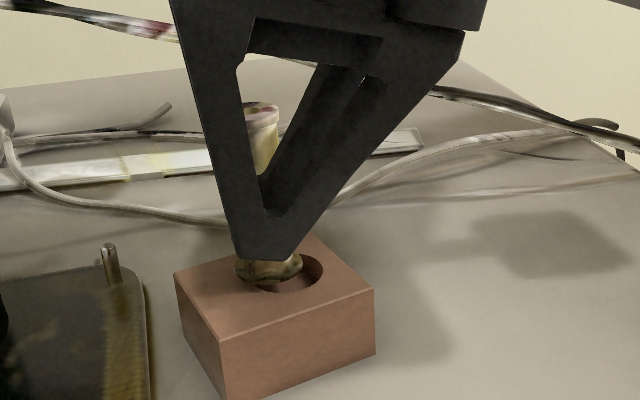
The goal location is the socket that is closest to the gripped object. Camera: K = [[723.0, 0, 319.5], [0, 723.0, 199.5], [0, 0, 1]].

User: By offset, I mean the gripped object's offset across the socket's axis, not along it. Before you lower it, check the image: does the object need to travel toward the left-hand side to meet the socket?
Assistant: No
